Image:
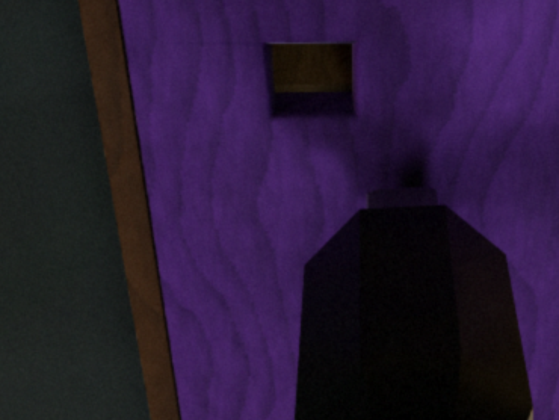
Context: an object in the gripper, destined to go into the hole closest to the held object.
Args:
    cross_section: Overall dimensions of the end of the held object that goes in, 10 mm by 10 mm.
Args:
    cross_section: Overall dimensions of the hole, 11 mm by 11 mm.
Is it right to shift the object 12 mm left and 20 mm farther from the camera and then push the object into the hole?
No. That move goes the wrong way. Swing the object's rear end 12° farther from the camera, pivoting on its leading end. Twist it 3° clockwise, as seen from its rear end. Shift the object 12 mm left and 20 mm closer to the camera. Then slide it straight in.
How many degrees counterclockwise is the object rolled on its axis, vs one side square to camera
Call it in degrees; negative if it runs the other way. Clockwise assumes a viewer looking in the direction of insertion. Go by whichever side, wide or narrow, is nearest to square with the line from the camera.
0
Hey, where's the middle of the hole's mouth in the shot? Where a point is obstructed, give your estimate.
[312, 82]
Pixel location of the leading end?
[402, 209]
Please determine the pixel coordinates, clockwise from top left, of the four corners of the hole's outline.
[266, 45], [354, 44], [355, 116], [271, 117]
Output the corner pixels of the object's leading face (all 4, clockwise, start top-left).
[372, 185], [429, 182], [431, 232], [376, 235]
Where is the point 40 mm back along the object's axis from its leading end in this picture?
[411, 361]
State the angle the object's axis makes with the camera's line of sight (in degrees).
28°
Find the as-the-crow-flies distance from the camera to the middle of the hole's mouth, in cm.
19.5 cm
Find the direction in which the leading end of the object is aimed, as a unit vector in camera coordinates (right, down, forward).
[-0.05, -0.55, 0.83]
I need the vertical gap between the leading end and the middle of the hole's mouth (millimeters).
3 mm
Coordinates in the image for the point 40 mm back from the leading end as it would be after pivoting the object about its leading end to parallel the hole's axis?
[418, 413]
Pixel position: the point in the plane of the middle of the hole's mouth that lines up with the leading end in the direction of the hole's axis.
[401, 194]
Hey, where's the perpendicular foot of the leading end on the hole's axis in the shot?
[312, 96]
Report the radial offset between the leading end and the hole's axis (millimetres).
23 mm
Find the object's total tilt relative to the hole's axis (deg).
12°
